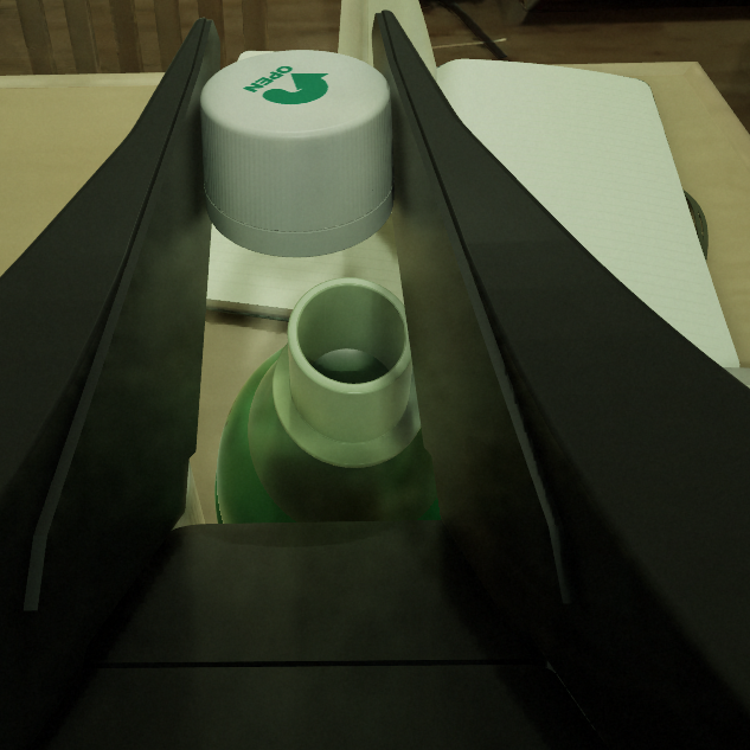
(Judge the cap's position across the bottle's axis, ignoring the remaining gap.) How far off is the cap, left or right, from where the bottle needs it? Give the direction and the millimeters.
9.1 mm left

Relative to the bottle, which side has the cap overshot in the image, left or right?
Left

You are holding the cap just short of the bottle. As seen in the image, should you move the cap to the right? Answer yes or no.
Yes

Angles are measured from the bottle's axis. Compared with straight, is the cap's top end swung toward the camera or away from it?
The top end is swung away from the camera.

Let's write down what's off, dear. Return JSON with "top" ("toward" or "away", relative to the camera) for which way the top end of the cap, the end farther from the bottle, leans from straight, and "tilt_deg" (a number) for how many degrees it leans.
{"top": "away", "tilt_deg": 13.5}
